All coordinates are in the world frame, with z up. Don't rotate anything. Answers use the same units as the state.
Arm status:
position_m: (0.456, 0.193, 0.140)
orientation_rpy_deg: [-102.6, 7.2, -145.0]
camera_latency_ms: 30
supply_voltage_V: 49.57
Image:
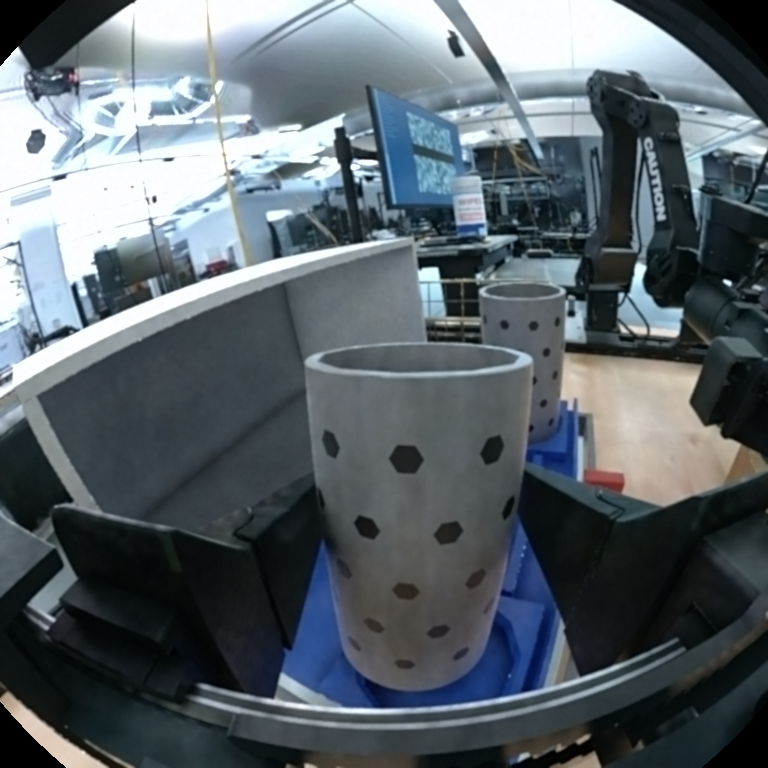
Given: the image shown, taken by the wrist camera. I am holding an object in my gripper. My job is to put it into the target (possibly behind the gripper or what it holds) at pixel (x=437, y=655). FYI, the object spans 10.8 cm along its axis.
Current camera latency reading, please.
30 ms
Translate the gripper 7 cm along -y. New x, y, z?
(0.456, 0.123, 0.140)
